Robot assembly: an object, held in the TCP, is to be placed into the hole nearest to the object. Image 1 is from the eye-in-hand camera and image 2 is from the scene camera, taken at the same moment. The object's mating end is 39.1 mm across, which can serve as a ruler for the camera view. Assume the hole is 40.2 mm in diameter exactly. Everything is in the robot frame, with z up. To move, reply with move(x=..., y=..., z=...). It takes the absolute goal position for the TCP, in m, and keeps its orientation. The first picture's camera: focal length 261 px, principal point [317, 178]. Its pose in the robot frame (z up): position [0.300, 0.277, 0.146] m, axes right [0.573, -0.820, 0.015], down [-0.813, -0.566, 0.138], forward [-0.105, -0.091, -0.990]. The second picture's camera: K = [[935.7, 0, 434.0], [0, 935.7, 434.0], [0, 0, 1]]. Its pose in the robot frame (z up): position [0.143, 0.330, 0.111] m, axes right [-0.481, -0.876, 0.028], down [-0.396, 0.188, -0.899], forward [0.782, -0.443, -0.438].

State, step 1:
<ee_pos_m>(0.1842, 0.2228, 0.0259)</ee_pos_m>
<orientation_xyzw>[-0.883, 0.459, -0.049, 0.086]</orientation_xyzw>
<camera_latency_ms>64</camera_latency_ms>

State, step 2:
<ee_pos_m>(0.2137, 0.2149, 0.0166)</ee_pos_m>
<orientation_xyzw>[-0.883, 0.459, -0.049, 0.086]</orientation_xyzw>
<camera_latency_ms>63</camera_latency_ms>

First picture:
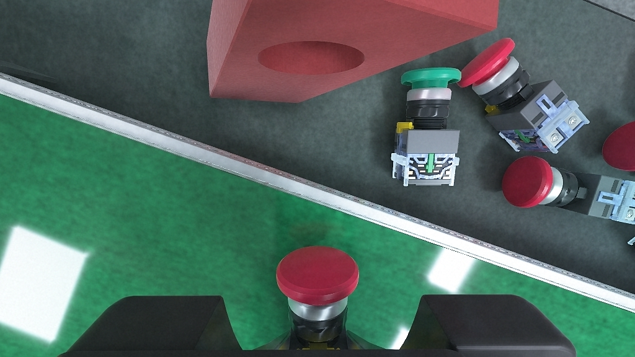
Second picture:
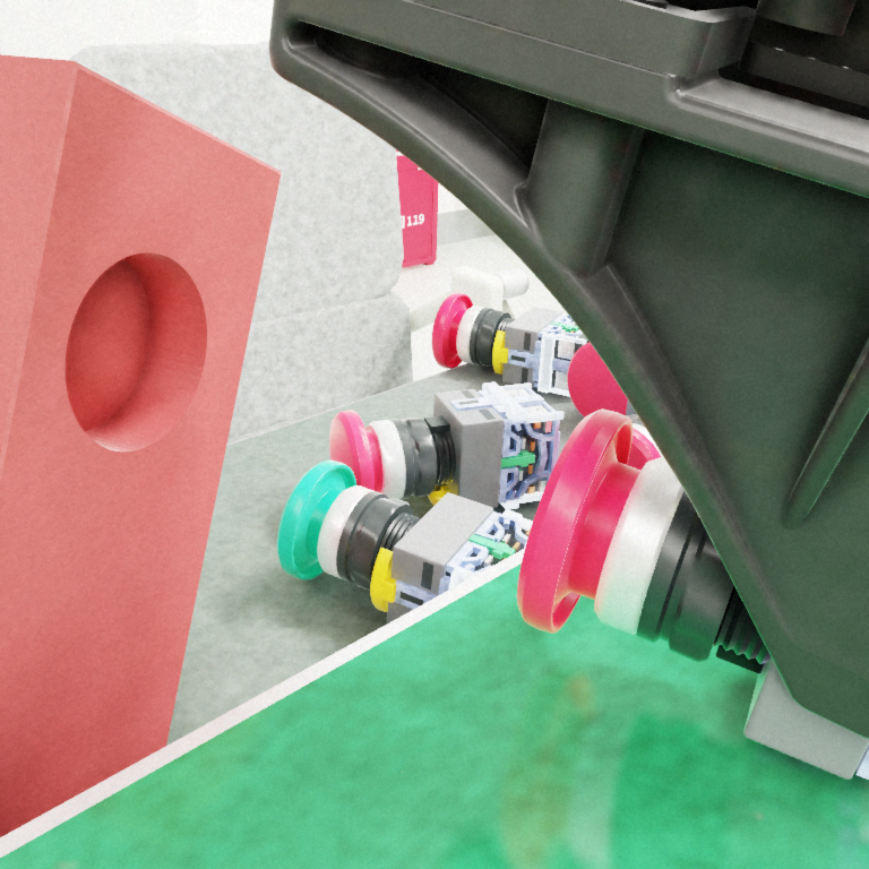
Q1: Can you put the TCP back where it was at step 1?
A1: move(x=0.1842, y=0.2228, z=0.0259)
